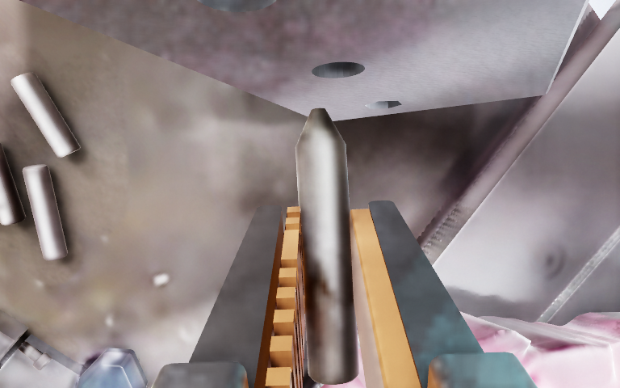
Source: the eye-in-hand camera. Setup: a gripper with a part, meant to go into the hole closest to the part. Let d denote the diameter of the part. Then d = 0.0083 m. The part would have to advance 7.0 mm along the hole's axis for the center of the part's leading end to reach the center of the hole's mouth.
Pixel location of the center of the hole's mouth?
(338, 70)
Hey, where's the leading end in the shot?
(318, 109)
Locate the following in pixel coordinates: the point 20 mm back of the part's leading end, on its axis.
(325, 230)
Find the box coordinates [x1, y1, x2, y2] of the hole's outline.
[311, 61, 364, 78]
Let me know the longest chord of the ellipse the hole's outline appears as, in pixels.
54
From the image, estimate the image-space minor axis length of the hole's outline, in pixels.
16
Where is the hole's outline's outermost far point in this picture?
(337, 78)
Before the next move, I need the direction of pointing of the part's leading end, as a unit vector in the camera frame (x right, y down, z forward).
[-0.06, -1.00, 0.03]
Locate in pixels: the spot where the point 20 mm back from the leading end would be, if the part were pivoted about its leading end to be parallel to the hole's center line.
(323, 230)
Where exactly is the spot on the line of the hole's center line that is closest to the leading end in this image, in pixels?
(340, 111)
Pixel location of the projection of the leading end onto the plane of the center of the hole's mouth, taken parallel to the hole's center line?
(316, 67)
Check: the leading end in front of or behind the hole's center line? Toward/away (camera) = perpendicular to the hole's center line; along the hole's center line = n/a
In front
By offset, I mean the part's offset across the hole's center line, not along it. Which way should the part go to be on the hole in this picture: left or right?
right
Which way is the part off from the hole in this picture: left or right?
left
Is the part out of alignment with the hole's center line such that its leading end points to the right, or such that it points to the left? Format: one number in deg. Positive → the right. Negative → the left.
-1
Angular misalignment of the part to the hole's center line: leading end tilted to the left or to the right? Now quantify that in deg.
1° left
